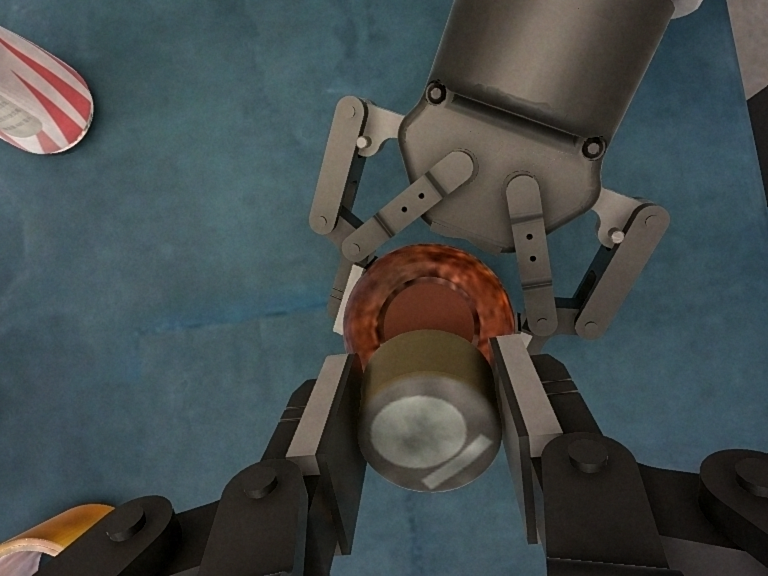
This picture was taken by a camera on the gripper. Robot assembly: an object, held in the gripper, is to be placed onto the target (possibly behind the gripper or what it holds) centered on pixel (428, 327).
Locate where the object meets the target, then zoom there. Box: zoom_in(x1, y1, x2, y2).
zoom_in(250, 190, 580, 520)
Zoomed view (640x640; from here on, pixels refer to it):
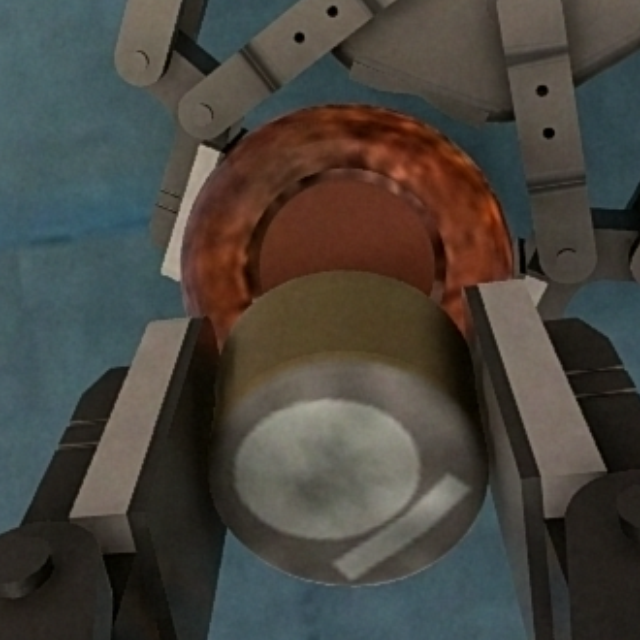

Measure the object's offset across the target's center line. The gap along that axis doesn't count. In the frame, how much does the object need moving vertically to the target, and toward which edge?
14.3 mm, toward the top edge

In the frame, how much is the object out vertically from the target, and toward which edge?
14.3 mm, toward the bottom edge

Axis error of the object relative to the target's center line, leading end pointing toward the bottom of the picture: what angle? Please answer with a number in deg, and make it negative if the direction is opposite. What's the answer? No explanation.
-27

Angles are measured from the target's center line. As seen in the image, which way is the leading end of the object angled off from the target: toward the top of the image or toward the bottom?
top
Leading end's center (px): x=344, y=384
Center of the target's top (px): x=346, y=266
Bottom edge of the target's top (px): x=347, y=355
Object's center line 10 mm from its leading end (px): x=345, y=435
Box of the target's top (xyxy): [259, 178, 435, 354]
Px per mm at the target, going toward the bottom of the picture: 7.0
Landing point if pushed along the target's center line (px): x=343, y=367
